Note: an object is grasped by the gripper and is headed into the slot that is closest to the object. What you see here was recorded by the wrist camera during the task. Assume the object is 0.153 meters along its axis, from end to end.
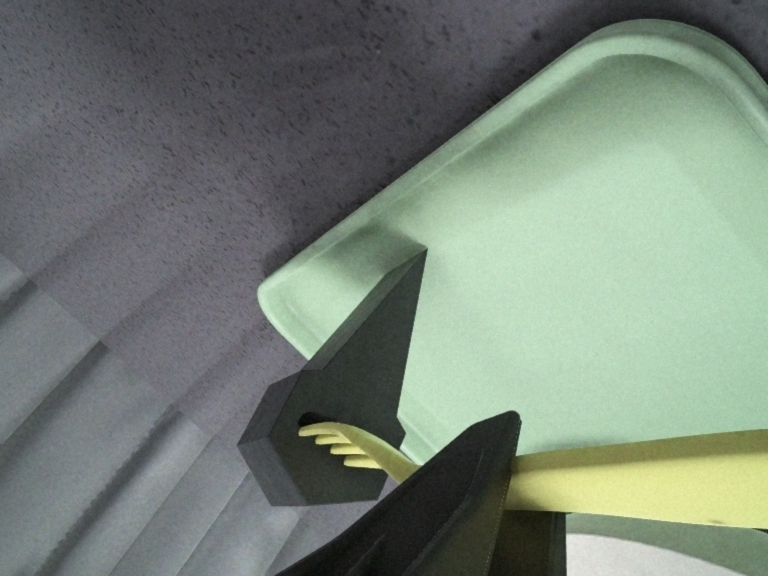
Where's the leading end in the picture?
(324, 445)
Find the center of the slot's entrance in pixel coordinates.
(340, 435)
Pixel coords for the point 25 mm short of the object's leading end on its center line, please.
(371, 443)
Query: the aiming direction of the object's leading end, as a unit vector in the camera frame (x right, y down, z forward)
[-0.58, 0.20, 0.79]
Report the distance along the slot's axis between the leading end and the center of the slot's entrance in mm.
2 mm
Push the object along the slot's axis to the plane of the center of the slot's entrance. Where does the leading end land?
(321, 446)
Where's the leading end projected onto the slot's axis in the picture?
(343, 434)
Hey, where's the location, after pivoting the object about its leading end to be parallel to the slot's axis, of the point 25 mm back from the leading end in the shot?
(359, 438)
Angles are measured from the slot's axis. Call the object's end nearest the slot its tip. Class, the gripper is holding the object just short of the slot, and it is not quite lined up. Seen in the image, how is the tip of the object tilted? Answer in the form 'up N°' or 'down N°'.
up 4°
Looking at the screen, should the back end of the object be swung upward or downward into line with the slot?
upward
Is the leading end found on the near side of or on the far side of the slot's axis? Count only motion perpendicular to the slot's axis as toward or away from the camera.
Near side
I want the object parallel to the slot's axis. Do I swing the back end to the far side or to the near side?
Near side
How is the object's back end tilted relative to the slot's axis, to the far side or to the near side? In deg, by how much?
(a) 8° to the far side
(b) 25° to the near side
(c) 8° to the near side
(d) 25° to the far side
a
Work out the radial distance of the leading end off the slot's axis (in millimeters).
7
